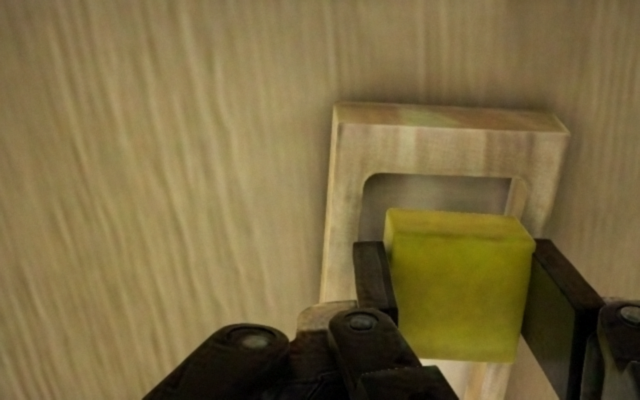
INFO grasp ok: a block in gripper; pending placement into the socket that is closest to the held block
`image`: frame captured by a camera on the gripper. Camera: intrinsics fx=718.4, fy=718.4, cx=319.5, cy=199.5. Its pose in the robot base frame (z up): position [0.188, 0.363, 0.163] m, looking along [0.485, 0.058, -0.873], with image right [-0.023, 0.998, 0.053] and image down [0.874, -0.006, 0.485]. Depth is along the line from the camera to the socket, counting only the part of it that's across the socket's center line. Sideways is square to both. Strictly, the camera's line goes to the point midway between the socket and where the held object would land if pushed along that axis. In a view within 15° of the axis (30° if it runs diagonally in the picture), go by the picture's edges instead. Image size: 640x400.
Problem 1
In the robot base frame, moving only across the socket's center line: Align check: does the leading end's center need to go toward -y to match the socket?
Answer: yes
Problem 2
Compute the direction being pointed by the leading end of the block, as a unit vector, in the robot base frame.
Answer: [0.18, 0.05, -0.98]
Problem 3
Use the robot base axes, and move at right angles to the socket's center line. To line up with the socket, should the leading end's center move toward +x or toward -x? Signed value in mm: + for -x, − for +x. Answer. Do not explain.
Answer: 4
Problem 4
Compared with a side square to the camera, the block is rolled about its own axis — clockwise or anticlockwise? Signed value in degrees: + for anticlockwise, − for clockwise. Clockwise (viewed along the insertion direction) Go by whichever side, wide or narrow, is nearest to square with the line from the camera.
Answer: -28
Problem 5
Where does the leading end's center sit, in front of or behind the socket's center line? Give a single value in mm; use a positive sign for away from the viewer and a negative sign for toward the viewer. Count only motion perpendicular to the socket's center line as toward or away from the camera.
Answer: 4
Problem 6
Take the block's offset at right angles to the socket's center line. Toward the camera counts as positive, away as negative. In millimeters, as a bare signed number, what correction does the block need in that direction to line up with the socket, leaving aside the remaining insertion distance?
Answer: 4
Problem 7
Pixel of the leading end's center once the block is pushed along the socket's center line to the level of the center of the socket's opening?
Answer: (439, 257)
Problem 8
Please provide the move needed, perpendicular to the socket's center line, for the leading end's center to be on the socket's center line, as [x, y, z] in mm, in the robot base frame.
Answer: [-3.8, -1.1, 0.0]
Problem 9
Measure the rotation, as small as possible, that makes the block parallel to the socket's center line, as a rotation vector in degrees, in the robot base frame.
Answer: [-3, 10, 0]
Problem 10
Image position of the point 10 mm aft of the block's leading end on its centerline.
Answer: (451, 287)
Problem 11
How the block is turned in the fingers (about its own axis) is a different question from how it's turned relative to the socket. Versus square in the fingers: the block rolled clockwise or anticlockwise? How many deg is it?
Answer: 5° clockwise
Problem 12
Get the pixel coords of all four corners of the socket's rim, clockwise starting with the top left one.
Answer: (365, 172), (531, 179), (500, 309), (349, 305)
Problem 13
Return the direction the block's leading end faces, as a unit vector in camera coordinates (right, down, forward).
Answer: [-0.01, -0.32, 0.95]
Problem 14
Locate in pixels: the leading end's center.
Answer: (443, 269)
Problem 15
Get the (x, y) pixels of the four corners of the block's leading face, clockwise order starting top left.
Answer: (386, 206), (516, 214), (497, 329), (373, 321)
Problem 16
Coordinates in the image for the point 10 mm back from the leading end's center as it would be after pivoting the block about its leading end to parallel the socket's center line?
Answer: (452, 294)
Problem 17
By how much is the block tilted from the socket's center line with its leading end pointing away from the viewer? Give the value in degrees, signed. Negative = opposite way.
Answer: 11
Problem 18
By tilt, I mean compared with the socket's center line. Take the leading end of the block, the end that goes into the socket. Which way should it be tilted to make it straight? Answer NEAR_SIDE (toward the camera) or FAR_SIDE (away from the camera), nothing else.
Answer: NEAR_SIDE
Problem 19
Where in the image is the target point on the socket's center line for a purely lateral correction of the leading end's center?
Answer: (440, 256)
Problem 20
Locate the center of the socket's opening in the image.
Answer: (436, 245)
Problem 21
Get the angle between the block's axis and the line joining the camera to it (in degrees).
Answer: 26
